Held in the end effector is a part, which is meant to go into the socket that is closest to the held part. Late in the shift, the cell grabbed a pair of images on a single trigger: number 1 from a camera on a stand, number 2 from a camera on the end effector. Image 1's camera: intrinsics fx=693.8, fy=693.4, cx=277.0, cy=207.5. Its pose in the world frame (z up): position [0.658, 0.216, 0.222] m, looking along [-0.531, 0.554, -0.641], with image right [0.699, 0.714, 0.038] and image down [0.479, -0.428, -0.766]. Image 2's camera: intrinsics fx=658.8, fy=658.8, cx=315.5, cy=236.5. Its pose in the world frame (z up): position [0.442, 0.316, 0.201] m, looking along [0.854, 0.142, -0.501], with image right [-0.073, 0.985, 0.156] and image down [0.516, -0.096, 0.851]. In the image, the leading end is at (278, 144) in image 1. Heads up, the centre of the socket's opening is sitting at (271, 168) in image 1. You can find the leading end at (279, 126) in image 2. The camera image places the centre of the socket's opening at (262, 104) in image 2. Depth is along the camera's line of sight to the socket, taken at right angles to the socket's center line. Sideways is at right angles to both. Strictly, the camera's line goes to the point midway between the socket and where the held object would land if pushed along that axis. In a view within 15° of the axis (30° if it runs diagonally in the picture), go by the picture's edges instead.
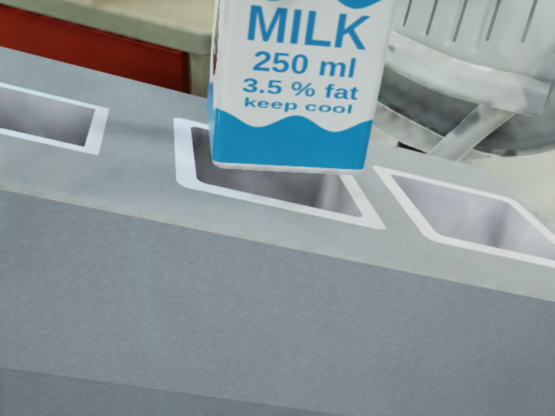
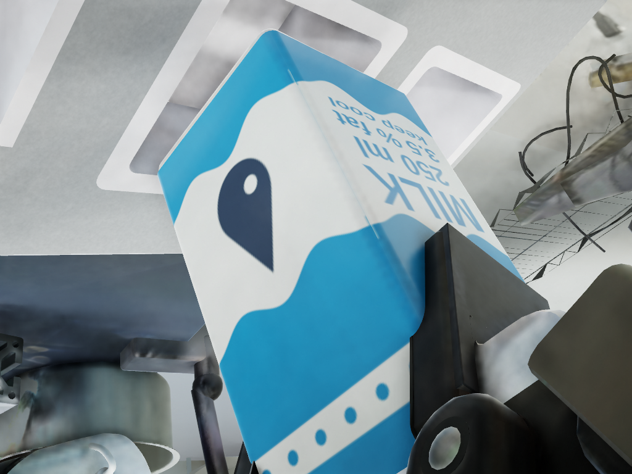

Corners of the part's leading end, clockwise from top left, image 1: (206, 113), (333, 122), (362, 179), (212, 170)
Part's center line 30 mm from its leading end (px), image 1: (293, 37)
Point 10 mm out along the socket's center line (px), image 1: (281, 135)
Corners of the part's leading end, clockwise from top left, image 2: (262, 18), (400, 88), (292, 204), (152, 168)
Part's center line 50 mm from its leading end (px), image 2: (377, 331)
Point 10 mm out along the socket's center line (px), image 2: (286, 135)
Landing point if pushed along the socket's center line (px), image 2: (262, 103)
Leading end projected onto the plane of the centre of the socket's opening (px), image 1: (271, 168)

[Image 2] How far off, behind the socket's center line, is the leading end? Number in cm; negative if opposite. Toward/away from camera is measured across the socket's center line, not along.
-0.01

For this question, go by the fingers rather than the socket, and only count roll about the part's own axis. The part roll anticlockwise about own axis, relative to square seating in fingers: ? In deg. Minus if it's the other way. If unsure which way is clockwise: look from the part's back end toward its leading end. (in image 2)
+0.4

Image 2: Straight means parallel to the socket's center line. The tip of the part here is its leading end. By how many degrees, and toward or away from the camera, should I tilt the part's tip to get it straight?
7.4 degrees, toward the camera.

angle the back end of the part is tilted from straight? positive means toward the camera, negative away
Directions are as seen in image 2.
+7.4°

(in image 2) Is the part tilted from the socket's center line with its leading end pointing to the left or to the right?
Right

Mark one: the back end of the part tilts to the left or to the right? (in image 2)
left

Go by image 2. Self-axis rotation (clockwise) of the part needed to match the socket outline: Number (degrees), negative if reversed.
-0.4
